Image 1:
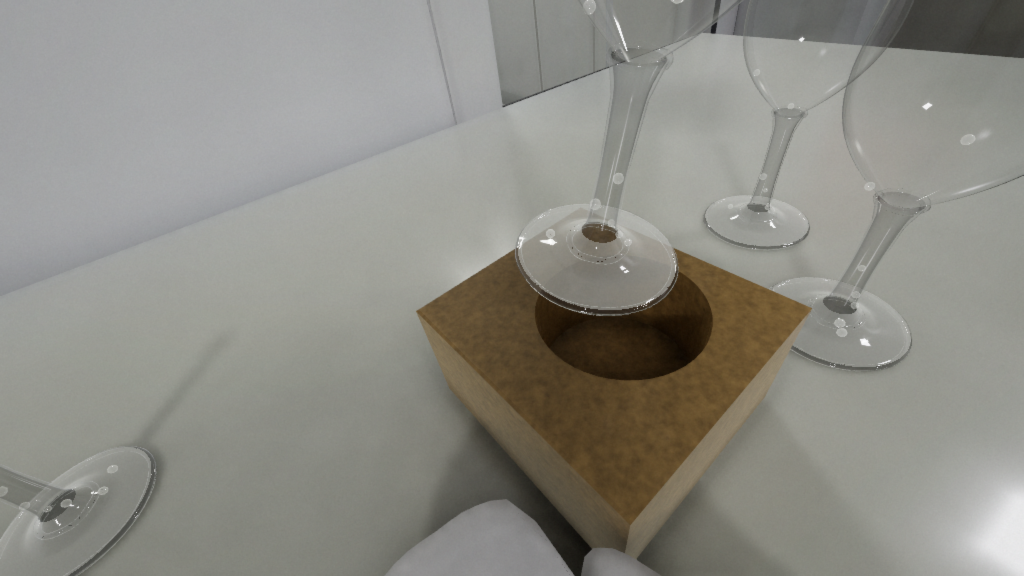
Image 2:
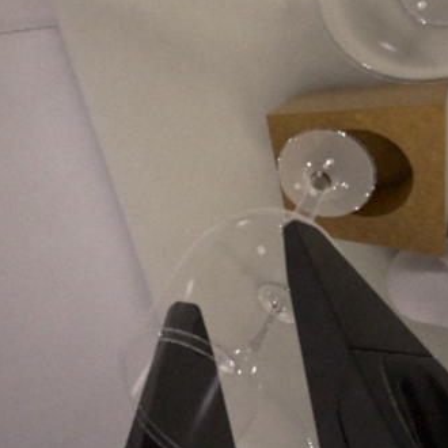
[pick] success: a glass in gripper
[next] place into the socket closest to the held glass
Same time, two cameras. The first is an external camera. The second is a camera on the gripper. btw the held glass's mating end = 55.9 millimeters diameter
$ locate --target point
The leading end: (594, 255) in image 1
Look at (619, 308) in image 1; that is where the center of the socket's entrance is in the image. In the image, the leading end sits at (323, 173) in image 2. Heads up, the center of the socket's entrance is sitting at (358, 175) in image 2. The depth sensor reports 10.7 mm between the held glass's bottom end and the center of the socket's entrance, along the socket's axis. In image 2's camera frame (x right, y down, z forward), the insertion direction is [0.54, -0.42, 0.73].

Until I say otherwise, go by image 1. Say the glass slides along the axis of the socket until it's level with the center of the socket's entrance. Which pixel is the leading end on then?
(594, 278)

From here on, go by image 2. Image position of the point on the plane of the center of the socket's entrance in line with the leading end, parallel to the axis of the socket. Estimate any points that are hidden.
(329, 165)

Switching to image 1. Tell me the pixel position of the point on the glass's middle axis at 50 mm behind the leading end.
(625, 113)

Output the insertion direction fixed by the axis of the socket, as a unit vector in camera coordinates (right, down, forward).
[0.14, 0.73, 0.67]

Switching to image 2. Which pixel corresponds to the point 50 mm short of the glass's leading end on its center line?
(303, 217)

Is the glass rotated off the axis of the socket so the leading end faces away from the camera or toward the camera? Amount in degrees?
away, 8 degrees

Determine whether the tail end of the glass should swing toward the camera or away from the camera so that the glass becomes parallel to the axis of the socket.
away

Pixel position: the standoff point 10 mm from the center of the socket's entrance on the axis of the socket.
(353, 183)

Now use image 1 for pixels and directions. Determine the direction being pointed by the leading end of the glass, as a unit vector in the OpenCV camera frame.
[-0.01, 0.67, 0.74]

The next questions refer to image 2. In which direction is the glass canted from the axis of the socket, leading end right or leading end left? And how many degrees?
left, 6 degrees

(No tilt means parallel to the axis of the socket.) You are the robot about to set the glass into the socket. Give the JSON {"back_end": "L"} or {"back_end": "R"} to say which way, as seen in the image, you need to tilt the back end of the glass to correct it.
{"back_end": "L"}

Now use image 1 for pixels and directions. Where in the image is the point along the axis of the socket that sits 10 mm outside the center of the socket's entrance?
(620, 286)
